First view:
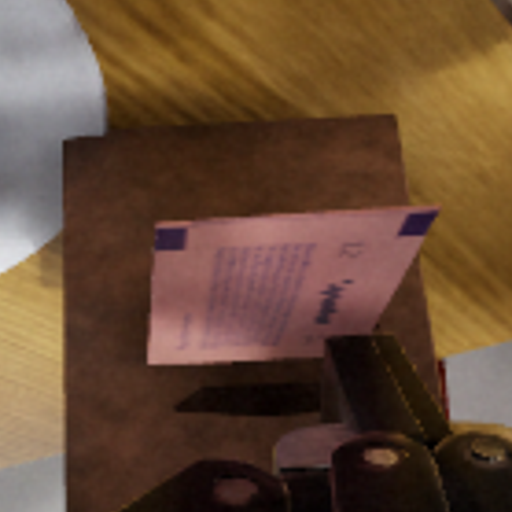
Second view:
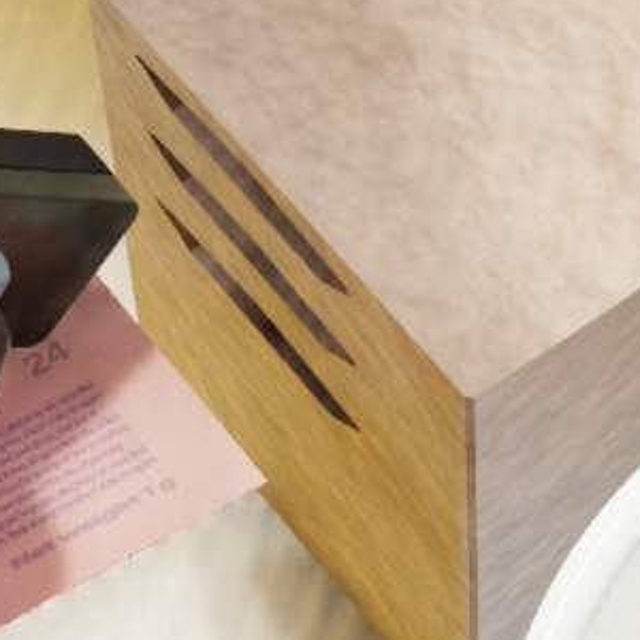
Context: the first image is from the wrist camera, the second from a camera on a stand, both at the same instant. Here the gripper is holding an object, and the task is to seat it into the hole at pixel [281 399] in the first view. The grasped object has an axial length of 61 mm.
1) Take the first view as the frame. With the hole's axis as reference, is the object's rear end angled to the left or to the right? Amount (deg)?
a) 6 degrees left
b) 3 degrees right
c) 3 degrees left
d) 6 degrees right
b
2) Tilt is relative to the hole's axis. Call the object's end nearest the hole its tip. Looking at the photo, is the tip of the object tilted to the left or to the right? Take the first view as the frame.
To the left.
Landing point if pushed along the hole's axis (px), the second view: [281, 295]
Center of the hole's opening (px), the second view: [249, 248]
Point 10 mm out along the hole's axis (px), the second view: [173, 296]
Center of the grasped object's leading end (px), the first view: [253, 360]
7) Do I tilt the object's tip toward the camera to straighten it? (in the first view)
Yes.
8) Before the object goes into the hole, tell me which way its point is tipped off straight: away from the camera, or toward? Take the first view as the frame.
Away
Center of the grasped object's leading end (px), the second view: [173, 365]
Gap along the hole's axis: 14.4 mm
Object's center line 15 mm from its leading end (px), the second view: [56, 430]
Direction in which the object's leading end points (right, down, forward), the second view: [0.84, -0.45, 0.29]
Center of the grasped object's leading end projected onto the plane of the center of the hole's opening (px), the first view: [248, 388]
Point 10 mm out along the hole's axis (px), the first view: [286, 380]
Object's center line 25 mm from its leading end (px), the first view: [268, 313]
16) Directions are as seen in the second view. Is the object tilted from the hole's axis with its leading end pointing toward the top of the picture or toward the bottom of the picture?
Down
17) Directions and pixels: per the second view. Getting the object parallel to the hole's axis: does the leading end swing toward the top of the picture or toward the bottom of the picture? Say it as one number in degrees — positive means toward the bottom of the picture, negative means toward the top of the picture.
-4
